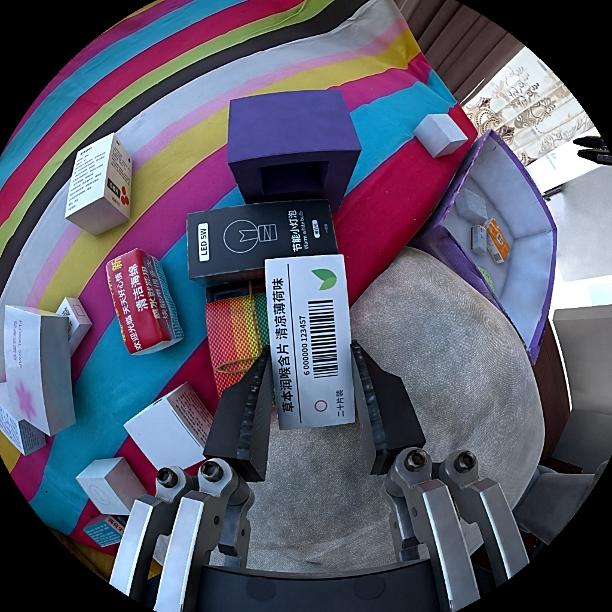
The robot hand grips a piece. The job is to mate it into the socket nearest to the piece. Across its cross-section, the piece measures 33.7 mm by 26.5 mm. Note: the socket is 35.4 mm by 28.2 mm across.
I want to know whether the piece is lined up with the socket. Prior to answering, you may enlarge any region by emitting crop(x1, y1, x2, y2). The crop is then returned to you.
crop(130, 100, 490, 460)
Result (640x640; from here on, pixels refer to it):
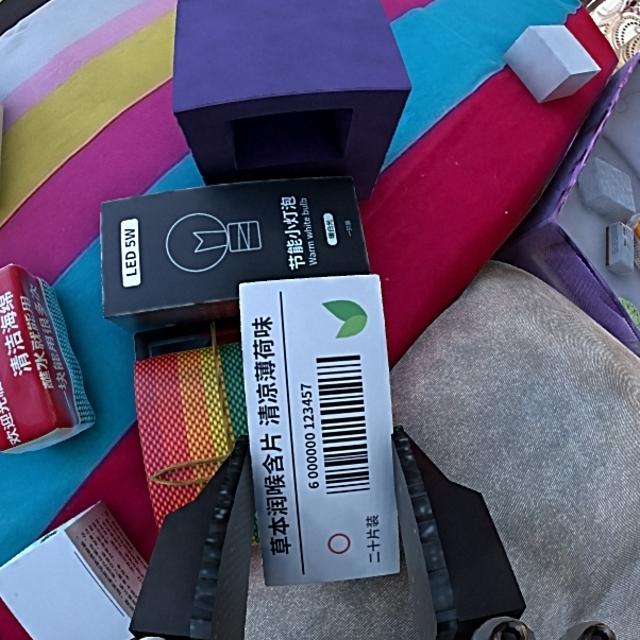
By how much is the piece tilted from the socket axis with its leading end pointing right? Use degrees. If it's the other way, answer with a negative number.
3
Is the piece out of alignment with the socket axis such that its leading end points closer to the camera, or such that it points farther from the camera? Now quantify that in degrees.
farther, 1 deg
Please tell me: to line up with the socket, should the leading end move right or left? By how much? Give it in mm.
right, 0.7 mm
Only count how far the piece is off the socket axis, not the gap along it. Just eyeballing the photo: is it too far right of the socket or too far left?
It's too far left.
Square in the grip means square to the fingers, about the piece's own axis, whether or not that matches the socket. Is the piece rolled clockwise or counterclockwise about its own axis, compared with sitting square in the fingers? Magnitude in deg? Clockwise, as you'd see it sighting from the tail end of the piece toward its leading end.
clockwise, 5 deg
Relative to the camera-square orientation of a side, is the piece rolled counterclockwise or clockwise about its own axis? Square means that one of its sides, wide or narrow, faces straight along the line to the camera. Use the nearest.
clockwise
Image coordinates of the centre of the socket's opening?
(289, 140)
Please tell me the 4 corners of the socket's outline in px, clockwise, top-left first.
(222, 121), (353, 107), (343, 158), (236, 170)
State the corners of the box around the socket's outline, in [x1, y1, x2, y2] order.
[222, 107, 353, 170]
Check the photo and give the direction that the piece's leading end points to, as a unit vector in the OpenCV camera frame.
[-0.08, -0.99, 0.06]
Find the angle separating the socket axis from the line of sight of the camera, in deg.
56 deg
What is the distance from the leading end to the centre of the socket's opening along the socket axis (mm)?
46.8 mm
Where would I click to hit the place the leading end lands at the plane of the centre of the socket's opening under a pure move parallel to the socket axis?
(287, 141)
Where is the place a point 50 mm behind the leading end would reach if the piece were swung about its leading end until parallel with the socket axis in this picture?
(333, 478)
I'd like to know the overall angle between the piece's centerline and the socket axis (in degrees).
3 deg
